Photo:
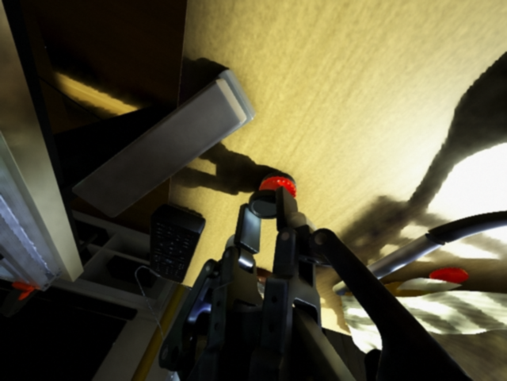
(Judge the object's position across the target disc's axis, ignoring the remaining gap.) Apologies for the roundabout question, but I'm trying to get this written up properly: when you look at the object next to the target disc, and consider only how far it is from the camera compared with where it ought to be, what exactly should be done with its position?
Move it closer to the camera

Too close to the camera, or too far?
Too far.

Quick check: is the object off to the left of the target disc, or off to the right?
It's off to the left.

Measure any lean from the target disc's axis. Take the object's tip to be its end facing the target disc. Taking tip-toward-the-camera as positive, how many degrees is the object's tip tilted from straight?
7.8 degrees

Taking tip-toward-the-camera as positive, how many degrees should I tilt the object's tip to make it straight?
-7.8 degrees
